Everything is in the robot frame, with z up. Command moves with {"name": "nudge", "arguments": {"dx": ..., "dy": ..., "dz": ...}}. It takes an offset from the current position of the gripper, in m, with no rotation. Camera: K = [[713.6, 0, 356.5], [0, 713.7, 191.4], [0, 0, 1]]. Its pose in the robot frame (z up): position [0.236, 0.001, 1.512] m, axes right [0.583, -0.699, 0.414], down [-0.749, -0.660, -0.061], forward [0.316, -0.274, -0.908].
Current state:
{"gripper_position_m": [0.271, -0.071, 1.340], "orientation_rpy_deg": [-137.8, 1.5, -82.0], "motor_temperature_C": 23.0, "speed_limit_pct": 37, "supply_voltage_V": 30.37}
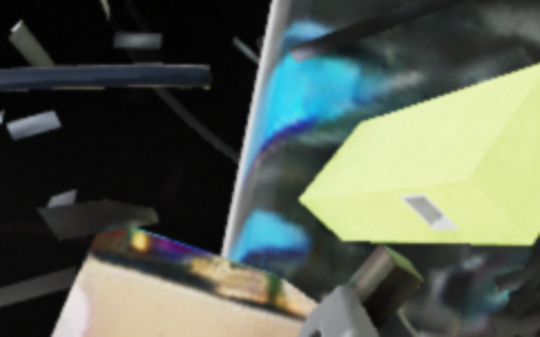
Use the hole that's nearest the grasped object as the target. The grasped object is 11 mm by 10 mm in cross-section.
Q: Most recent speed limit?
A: 37%
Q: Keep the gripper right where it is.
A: {"name": "nudge", "arguments": {"dx": 0.000, "dy": 0.000, "dz": 0.000}}
